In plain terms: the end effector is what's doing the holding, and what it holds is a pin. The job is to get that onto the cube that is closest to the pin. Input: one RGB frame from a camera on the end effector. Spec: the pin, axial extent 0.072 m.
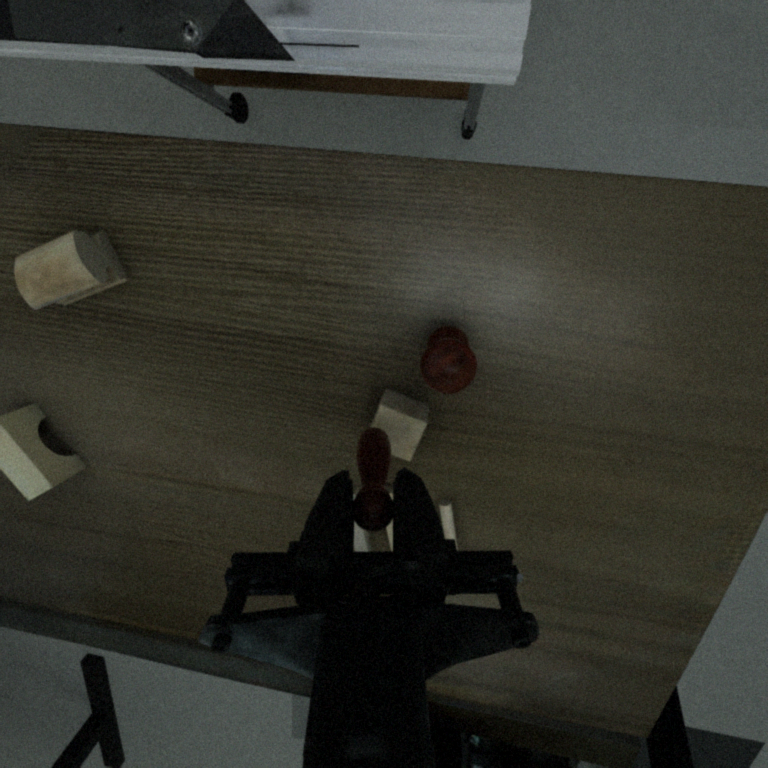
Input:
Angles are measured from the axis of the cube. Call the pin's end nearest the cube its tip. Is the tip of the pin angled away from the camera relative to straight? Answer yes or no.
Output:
yes
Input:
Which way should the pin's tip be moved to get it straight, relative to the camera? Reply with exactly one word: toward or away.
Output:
toward
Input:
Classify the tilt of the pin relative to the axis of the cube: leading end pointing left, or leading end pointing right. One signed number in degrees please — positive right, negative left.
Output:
-9
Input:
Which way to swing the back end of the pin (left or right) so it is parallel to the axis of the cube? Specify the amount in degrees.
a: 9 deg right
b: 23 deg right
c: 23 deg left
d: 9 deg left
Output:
d
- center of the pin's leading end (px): (374, 440)
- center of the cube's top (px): (395, 434)
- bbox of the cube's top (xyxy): [364, 404, 427, 462]
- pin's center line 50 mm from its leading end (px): (373, 490)
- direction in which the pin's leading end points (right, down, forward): [-0.02, -0.33, 0.94]
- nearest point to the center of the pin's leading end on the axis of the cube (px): (393, 441)
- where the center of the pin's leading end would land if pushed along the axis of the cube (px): (376, 432)
